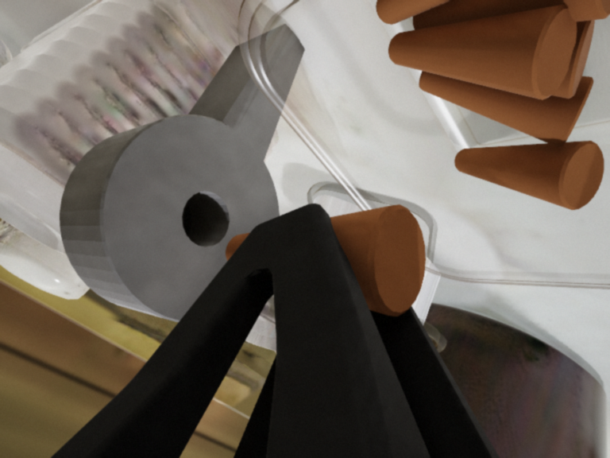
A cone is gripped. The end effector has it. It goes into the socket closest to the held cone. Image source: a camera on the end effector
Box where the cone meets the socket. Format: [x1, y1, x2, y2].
[130, 80, 450, 400]
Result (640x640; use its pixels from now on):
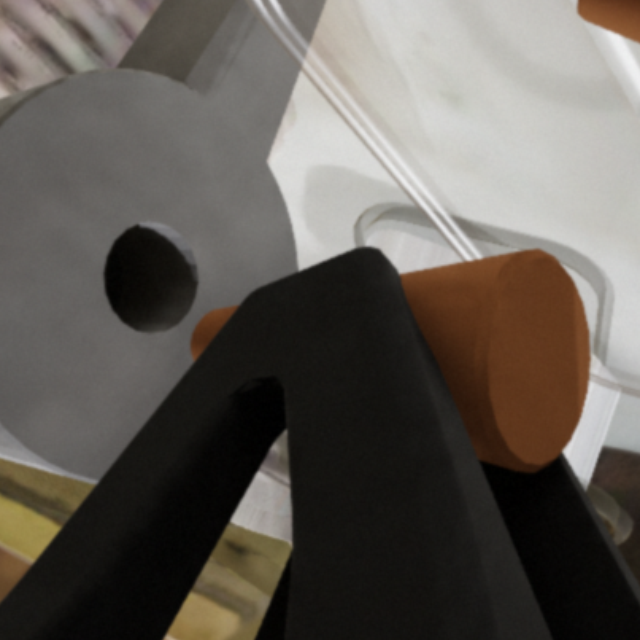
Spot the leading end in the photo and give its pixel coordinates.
(213, 344)
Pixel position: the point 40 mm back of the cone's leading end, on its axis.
(543, 360)
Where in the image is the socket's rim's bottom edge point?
(152, 333)
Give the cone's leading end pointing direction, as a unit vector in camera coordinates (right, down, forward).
[-0.75, 0.01, 0.67]
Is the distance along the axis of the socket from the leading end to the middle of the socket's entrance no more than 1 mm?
No
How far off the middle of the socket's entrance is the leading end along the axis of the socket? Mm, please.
19 mm
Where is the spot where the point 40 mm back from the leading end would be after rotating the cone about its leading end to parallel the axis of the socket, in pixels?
(540, 365)
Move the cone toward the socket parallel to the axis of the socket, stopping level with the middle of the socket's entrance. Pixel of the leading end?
(117, 338)
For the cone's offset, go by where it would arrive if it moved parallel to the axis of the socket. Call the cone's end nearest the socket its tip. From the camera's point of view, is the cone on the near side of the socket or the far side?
The near side.
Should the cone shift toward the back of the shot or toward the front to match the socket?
Toward the back
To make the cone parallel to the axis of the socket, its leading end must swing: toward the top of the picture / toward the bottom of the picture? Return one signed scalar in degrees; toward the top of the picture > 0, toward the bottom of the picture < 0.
0
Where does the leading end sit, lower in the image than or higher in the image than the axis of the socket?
Lower
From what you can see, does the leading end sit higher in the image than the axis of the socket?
No
